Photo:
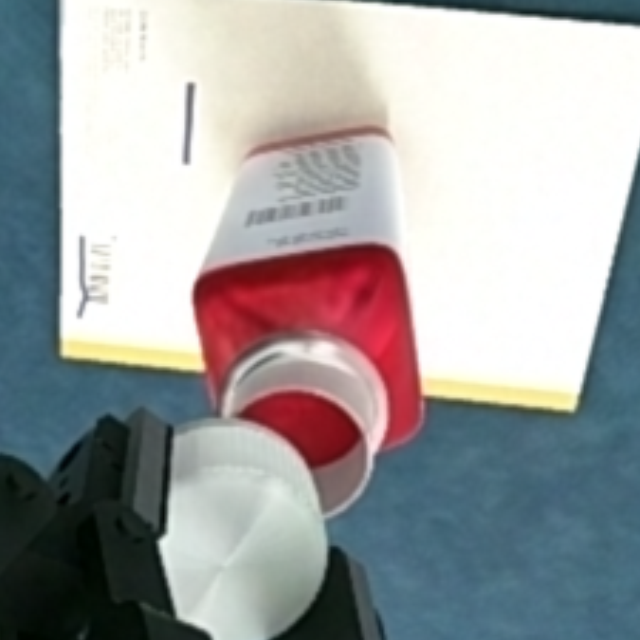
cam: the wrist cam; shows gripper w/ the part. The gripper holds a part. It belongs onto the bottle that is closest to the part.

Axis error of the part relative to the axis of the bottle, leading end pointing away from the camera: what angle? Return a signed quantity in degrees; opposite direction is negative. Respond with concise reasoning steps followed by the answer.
Leading end at (215, 511)
10 mm back along its center line: (219, 537)
If it were straight, that would be at (208, 540)
The difference has a component of 4.4 px nearer to the camera
At about 4.3 px/mm, that's 4.4 / 4.3 = 1.0 mm
Its tail end leans asin(1.0 / 10) = 6° that way, so its leading end points further from the camera
Final answer: 6
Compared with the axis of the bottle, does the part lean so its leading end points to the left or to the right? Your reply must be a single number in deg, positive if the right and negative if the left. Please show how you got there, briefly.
Leading end at (215, 511)
10 mm back along its center line: (219, 537)
If it were straight, that would be at (208, 540)
The difference has a component of 10.6 px to the right
At about 5.22 px/mm, that's 10.6 / 5.22 = 2.0 mm
Its tail end leans asin(2.0 / 10) = 12° that way, so its leading end points to the left
Final answer: -12
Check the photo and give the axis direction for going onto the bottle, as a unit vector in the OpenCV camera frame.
[0.09, -0.43, 0.90]
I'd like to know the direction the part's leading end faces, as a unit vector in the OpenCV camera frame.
[-0.13, -0.37, 0.92]
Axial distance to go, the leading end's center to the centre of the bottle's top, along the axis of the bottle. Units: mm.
24.6 mm
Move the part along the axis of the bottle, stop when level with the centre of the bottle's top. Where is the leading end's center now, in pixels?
(230, 448)
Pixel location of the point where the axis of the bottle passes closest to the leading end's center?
(285, 520)
